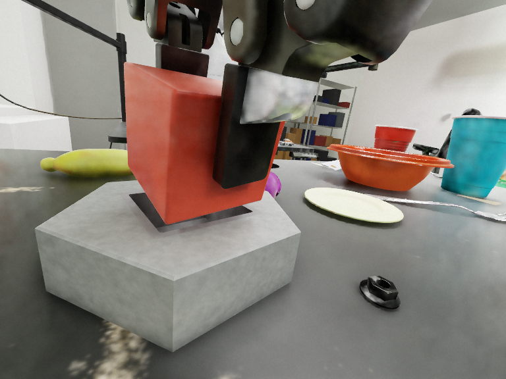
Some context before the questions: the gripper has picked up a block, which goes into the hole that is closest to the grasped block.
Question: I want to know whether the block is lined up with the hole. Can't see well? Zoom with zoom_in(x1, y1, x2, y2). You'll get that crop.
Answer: zoom_in(70, 0, 360, 290)
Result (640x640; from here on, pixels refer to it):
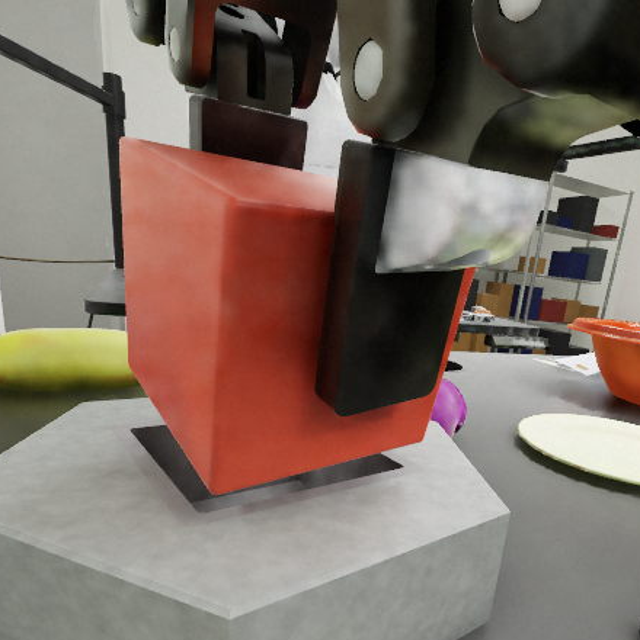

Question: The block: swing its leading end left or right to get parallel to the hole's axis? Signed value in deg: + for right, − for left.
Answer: +4

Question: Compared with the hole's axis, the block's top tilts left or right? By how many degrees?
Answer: Right, 4°
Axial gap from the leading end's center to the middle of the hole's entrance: 13.8 mm

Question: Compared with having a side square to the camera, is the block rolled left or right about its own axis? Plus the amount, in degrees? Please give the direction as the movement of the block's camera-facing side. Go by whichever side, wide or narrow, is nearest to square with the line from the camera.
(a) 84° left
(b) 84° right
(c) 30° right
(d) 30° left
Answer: c
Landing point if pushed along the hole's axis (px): (274, 464)
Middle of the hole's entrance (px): (265, 447)

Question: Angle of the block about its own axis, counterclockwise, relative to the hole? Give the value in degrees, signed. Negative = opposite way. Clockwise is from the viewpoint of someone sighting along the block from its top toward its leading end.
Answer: +1
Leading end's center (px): (277, 405)
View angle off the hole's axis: 69°
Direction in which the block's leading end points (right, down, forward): [-0.23, 0.85, 0.47]

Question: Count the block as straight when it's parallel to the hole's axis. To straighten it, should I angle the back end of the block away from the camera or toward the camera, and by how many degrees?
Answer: Away from the camera, 14 degrees

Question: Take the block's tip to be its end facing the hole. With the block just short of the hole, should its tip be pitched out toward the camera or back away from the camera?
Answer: Out toward the camera
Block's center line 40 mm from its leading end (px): (301, 210)

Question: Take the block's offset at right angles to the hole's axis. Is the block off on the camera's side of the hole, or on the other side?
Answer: the camera's side

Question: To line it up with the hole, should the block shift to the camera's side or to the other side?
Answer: the other side
